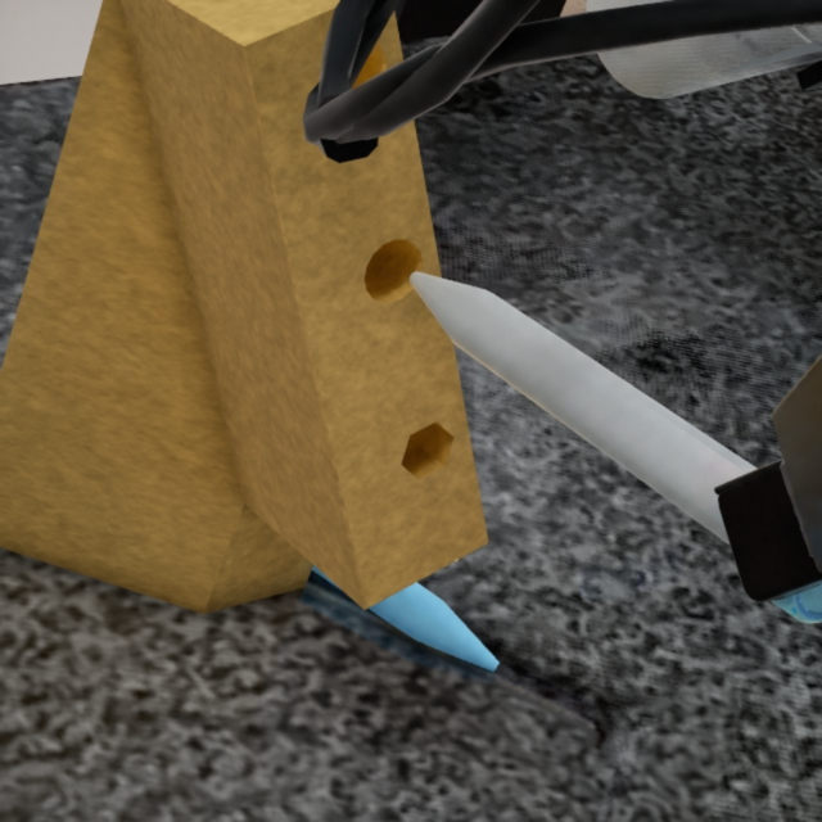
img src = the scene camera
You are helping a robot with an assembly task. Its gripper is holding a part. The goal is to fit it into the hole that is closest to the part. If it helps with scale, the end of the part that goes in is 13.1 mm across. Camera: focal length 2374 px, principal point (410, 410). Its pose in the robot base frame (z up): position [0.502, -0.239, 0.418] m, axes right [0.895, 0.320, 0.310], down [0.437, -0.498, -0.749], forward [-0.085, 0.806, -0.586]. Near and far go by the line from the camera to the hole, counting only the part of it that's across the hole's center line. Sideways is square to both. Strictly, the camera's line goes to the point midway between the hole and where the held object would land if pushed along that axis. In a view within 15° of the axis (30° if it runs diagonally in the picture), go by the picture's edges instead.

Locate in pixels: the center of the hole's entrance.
(393, 271)
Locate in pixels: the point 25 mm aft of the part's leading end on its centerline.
(481, 324)
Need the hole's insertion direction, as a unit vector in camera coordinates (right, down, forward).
[-0.54, -0.41, 0.74]
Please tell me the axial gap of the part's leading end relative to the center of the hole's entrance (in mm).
9.0
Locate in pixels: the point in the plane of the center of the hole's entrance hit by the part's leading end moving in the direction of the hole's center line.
(392, 262)
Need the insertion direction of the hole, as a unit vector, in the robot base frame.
[-0.72, 0.62, -0.30]
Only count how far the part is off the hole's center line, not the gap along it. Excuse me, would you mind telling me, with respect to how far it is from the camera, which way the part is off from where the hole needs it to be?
Too near the camera
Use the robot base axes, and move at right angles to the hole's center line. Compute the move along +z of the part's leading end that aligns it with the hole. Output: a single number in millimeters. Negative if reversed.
-1.9
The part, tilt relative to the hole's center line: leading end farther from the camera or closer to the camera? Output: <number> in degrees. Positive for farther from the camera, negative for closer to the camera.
-1
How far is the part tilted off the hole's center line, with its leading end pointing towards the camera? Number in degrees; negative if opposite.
1
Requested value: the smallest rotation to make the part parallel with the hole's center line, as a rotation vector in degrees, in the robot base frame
[-1, -1, -1]
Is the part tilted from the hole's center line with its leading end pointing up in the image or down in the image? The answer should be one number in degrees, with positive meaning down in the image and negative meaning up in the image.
-1
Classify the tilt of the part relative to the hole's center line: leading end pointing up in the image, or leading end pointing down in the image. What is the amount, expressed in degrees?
1° up
